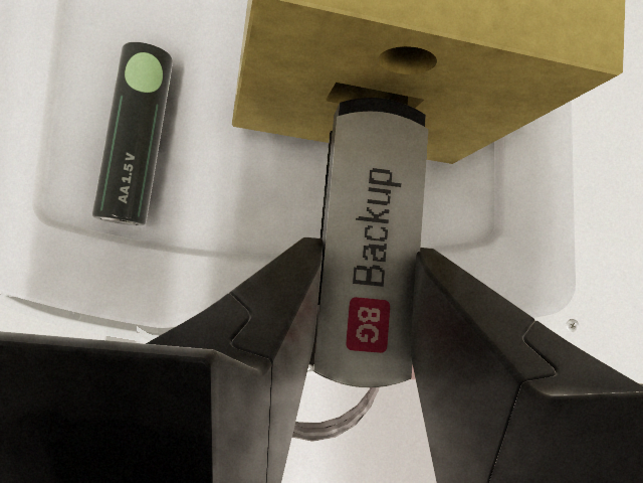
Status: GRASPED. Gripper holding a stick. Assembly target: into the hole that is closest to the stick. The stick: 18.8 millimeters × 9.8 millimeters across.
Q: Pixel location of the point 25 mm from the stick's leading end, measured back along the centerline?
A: (370, 222)
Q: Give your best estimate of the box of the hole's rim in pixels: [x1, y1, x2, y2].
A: [324, 82, 425, 116]
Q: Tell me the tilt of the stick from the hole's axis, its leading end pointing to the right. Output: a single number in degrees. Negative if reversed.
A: -1
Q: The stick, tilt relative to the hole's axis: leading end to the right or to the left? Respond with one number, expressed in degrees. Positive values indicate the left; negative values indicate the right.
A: 1
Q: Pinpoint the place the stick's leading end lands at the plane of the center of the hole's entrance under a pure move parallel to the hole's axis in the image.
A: (381, 90)
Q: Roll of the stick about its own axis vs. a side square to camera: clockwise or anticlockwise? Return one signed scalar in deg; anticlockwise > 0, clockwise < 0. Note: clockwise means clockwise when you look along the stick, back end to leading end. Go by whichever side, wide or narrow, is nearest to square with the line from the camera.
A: -13
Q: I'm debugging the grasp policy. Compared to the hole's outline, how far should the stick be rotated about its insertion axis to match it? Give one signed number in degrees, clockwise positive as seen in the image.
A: 4°
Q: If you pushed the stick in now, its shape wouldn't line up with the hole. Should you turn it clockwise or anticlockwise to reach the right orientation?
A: Turn it clockwise.
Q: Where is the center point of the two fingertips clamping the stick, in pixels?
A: (357, 266)
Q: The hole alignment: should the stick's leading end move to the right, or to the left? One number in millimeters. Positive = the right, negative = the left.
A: -1.4
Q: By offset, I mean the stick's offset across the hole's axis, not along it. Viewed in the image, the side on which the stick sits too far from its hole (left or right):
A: Right
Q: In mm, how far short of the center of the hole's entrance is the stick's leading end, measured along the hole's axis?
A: 3.2 mm
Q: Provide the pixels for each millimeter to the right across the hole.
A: 4.5
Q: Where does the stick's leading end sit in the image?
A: (379, 105)
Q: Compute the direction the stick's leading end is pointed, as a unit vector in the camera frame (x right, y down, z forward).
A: [0.09, -0.99, 0.13]
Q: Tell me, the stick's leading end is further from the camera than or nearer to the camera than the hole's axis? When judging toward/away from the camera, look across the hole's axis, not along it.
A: nearer
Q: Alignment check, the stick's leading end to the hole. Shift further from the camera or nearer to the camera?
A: further
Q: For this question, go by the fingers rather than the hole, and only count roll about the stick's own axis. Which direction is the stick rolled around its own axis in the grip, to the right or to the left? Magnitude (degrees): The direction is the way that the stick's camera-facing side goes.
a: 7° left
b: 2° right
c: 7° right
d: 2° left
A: c
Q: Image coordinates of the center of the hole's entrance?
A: (373, 100)
